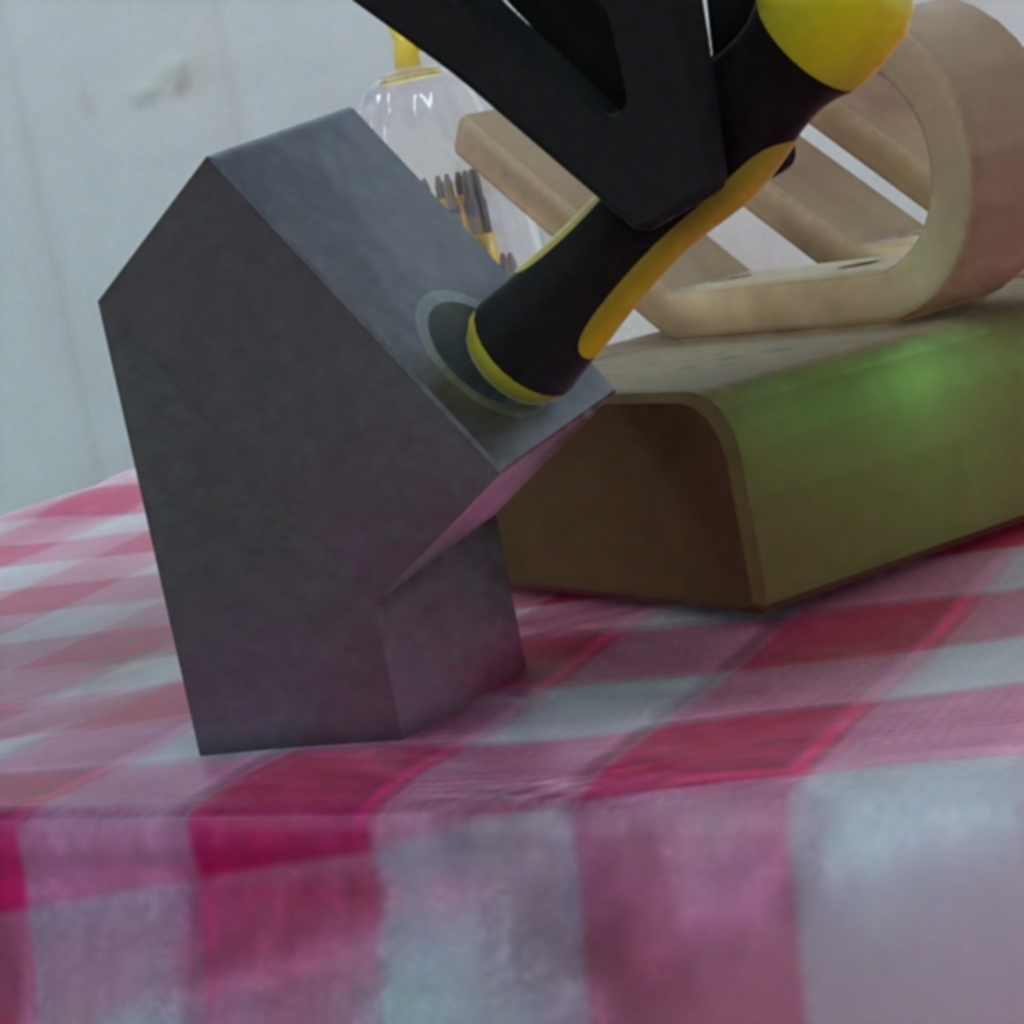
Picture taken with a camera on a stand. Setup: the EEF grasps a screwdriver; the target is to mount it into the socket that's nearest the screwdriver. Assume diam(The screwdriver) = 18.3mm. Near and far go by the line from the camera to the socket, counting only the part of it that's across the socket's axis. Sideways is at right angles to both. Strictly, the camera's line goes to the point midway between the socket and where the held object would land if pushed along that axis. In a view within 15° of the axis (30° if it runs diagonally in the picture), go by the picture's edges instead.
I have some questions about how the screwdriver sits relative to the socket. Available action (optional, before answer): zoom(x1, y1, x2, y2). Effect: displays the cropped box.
zoom(290, 70, 760, 540)
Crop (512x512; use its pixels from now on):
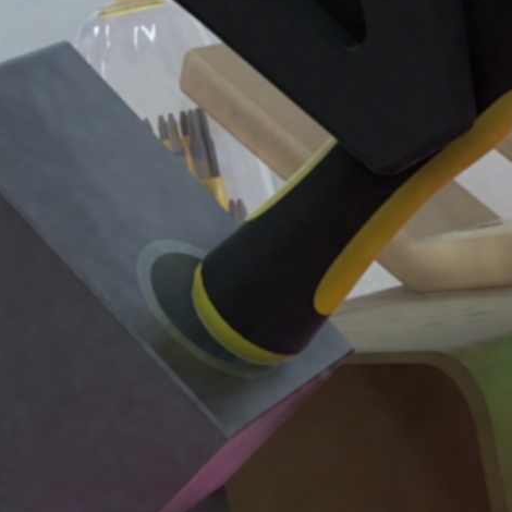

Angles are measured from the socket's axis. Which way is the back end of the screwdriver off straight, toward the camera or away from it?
Toward the camera, by 3°.

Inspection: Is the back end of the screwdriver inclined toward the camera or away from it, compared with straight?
The back end is inclined 3° toward the camera.

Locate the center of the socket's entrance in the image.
(210, 308)

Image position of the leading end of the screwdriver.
(235, 324)

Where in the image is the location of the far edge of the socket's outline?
(235, 281)

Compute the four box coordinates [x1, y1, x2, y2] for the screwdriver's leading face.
[185, 277, 283, 371]

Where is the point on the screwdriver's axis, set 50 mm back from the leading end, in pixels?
(465, 75)

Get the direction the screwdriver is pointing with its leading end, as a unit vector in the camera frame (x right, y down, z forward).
[-0.57, 0.57, 0.59]

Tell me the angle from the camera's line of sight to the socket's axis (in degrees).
60°

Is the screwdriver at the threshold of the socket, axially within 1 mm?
Yes

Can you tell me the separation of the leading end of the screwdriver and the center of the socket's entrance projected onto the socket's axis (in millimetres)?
0.4 mm

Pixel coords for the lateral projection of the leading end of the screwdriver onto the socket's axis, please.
(211, 306)

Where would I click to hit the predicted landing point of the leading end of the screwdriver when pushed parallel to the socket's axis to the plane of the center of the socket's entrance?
(233, 326)
